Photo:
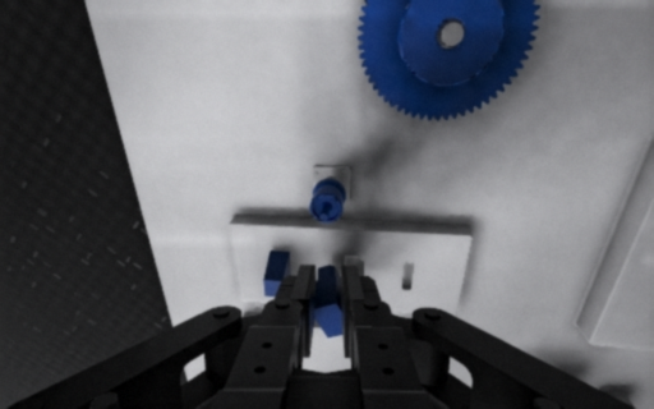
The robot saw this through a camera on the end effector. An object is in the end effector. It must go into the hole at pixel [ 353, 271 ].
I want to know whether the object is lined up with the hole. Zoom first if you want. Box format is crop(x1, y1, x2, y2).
crop(270, 230, 400, 360)
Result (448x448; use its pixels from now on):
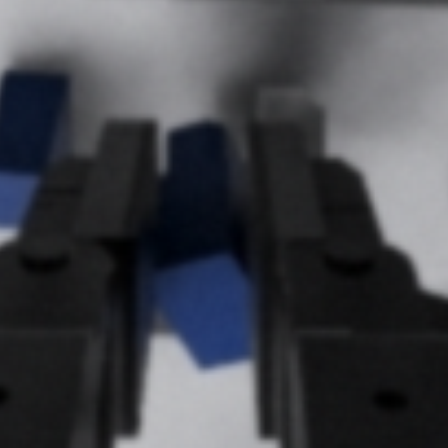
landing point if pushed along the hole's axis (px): (218, 134)
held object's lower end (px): (214, 161)

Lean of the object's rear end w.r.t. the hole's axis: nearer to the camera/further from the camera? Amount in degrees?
further, 8 degrees

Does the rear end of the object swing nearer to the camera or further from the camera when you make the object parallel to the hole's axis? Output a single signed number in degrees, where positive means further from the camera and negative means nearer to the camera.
-8
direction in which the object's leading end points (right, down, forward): [0.01, -0.58, 0.81]

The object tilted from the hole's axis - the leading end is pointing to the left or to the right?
left

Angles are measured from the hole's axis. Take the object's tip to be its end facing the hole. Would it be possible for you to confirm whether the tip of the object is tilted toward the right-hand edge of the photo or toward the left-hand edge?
It is tilted toward the left-hand edge.
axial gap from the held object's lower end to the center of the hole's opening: 6.4 mm
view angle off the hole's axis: 37 degrees
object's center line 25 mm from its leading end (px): (214, 309)
